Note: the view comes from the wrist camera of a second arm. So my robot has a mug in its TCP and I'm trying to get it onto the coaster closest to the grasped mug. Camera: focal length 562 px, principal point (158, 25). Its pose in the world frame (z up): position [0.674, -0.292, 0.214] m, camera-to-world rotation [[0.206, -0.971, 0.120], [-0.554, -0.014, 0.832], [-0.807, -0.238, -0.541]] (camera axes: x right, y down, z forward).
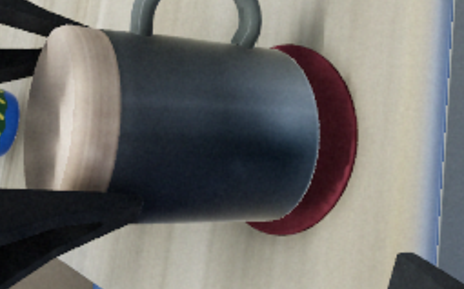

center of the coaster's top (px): (274, 135)
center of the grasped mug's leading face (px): (263, 132)
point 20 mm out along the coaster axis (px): (245, 129)
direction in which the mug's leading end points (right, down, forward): [0.89, 0.13, 0.43]
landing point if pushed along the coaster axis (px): (285, 136)
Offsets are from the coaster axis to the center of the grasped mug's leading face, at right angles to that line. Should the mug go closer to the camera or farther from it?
Farther
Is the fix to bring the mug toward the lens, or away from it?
Away from the lens, 7.6 mm.
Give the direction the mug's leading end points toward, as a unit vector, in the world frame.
[0.11, -0.14, -0.98]
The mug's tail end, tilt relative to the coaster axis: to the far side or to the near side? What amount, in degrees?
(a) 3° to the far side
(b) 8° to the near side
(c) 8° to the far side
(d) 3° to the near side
c
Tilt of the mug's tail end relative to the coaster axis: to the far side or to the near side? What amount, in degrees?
8° to the far side
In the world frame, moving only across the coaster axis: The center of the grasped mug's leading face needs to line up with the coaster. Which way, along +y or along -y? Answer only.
+y
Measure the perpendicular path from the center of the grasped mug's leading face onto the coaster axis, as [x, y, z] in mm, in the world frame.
[-0.6, 7.6, 0.0]
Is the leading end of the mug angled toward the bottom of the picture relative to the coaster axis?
no
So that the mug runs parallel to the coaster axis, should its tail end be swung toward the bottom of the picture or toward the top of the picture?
up
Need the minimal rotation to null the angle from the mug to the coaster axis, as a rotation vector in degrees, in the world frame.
[8, 6, 0]
